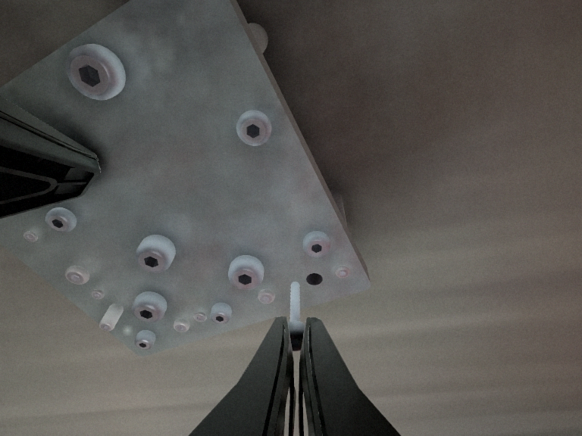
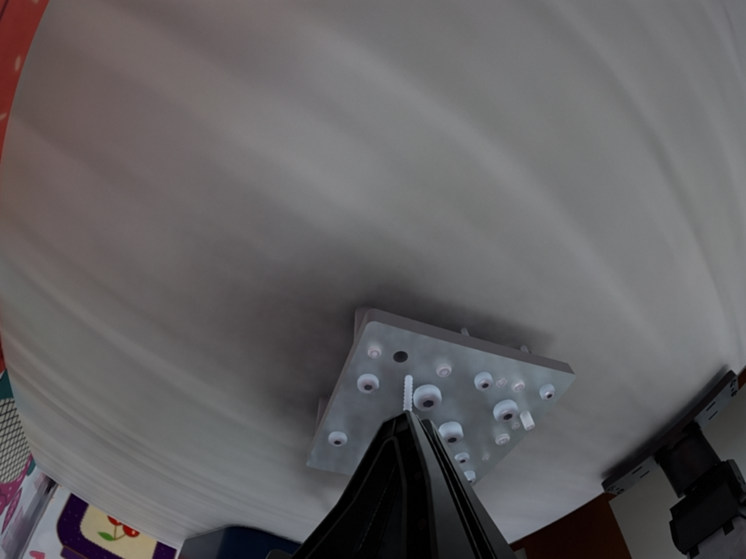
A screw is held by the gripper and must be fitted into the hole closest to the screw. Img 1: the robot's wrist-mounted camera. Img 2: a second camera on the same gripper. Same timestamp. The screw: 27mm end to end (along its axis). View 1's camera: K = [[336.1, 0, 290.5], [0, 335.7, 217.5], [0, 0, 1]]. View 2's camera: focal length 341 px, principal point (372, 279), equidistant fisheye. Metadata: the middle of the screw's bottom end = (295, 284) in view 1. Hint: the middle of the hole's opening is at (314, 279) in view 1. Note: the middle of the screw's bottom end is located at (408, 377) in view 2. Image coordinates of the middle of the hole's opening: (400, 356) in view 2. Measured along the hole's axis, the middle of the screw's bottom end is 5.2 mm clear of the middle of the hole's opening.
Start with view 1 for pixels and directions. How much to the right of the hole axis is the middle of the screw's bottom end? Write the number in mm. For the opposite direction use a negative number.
-7.0
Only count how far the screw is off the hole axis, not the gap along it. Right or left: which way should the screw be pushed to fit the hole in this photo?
It should be pushed to the right.
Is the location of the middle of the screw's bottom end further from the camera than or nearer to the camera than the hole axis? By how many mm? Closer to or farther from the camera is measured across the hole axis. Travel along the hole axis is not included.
Nearer, 2.5 mm
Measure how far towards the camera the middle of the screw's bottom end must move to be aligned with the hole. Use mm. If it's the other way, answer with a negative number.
-2.5
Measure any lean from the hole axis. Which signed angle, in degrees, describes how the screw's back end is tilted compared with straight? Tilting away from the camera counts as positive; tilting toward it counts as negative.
-8.6°
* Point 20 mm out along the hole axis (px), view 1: (316, 322)
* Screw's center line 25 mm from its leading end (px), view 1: (294, 336)
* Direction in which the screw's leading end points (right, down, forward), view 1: [0.01, -0.43, 0.90]
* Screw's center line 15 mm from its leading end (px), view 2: (407, 406)
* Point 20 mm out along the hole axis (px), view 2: (405, 392)
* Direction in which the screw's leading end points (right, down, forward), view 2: [0.10, -0.55, 0.83]
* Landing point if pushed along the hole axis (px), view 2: (407, 368)
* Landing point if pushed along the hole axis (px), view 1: (295, 274)
